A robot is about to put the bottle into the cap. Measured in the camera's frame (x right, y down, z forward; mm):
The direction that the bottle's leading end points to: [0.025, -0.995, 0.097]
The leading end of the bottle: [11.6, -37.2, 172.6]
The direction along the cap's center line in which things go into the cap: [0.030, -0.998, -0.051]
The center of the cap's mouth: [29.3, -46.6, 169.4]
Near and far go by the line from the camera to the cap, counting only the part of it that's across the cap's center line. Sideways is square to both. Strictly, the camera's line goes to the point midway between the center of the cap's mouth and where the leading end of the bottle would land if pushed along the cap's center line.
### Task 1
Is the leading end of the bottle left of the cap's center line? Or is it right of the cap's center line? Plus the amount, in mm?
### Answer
17.6 mm left
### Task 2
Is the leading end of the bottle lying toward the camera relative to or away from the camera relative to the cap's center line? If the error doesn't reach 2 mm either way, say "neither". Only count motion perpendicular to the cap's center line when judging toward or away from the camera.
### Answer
neither
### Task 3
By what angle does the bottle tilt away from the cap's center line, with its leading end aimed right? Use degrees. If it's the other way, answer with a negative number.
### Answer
-1
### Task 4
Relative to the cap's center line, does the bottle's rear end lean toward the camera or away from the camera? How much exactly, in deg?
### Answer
8° toward
